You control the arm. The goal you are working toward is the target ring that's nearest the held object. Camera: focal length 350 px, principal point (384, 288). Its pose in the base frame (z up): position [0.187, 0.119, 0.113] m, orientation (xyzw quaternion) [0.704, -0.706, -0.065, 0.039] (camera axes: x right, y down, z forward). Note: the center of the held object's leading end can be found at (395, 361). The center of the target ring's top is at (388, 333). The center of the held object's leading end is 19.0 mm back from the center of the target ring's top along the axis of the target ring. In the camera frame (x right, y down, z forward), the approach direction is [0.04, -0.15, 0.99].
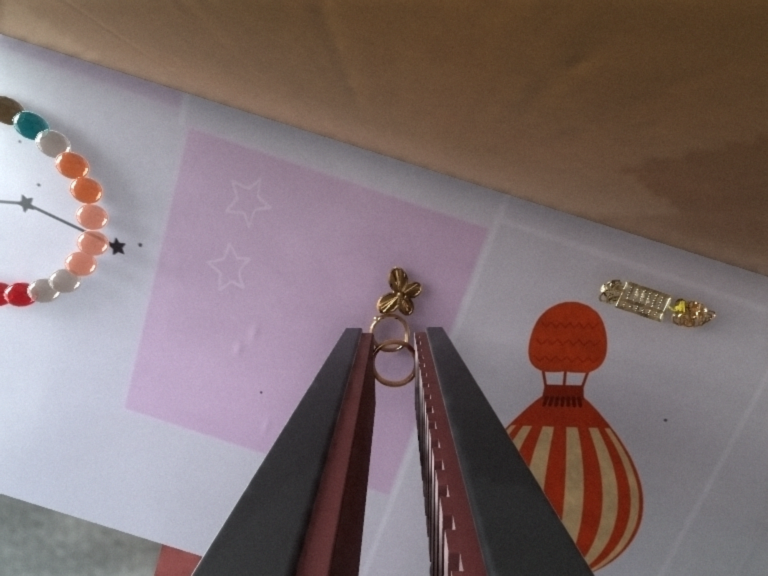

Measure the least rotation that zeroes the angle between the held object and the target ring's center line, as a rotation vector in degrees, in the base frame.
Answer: [0, 0, 0]

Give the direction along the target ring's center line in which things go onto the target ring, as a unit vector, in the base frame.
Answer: [0.00, 0.00, -1.00]

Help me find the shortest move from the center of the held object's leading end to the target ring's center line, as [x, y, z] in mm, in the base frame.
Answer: [2.0, 2.3, 0.0]

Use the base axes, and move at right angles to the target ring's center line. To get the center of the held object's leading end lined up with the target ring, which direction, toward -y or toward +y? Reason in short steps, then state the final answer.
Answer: Move to the right ≈ -2.4 mm, along [-0.05, -1.00, 0.00]
Move away from the viewer ≈ -1.9 mm, along [-1.00, 0.05, 0.00]
y: -2.4 × -1.0 + -1.9 × 0.05 = 2.3 mm
=> +y

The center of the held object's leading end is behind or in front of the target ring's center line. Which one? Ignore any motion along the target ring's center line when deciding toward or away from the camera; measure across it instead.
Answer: Behind

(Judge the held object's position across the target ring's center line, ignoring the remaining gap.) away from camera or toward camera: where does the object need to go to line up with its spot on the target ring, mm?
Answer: toward camera, 1.9 mm

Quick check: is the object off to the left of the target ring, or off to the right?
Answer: It's off to the right.
